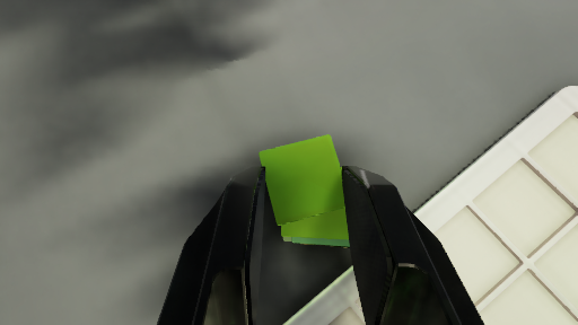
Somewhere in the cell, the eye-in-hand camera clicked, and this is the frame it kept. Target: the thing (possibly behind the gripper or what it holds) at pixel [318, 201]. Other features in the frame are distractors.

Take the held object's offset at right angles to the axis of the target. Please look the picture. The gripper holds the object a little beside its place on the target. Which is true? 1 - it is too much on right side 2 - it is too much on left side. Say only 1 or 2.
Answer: 2

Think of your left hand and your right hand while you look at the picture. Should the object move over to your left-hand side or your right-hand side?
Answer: It should move over to the right-hand side.

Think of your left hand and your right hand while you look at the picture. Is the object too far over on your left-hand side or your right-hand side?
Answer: It's too far over on the left-hand side.

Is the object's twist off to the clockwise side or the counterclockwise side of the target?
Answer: counterclockwise

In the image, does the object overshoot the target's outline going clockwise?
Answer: No.

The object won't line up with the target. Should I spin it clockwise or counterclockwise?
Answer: Spin it 18° clockwise.

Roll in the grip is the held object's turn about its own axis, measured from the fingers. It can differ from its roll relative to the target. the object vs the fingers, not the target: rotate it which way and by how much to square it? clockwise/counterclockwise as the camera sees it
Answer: clockwise, 17°

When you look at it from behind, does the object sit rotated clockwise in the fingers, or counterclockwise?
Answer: counterclockwise

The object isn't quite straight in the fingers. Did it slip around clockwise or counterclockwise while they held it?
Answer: It slipped around counterclockwise, 17 degrees.

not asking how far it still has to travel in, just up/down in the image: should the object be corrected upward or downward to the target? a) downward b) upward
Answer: a
